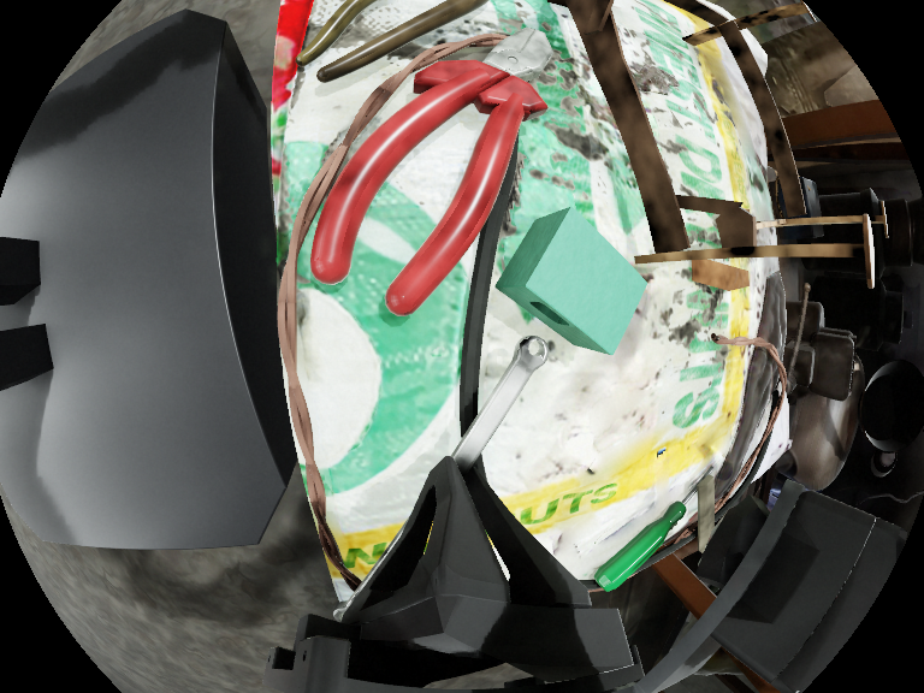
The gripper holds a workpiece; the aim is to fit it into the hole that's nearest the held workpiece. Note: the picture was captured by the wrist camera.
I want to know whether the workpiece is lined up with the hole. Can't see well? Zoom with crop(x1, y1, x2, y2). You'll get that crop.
crop(490, 290, 670, 470)
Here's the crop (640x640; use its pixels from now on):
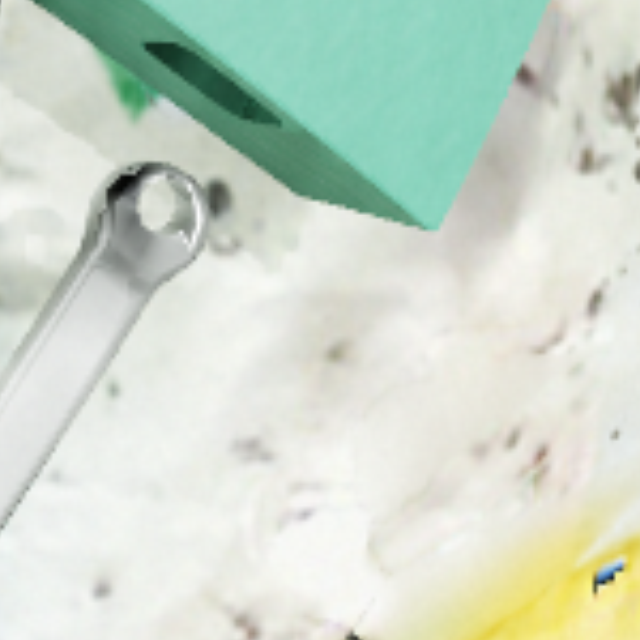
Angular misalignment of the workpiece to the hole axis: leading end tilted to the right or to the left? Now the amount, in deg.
right, 1 deg
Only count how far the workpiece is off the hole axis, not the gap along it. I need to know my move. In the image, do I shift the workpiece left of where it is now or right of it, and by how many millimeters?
Left of it, 2 mm
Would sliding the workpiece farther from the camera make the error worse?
No
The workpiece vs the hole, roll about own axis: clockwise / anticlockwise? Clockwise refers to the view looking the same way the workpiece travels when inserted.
anticlockwise
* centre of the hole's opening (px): (211, 83)
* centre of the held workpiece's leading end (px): (179, 169)
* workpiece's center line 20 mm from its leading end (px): (91, 312)
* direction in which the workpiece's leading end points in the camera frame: [0.53, -0.85, -0.02]
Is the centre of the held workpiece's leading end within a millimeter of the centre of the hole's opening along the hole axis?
no
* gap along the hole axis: 13 mm
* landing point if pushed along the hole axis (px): (230, 78)
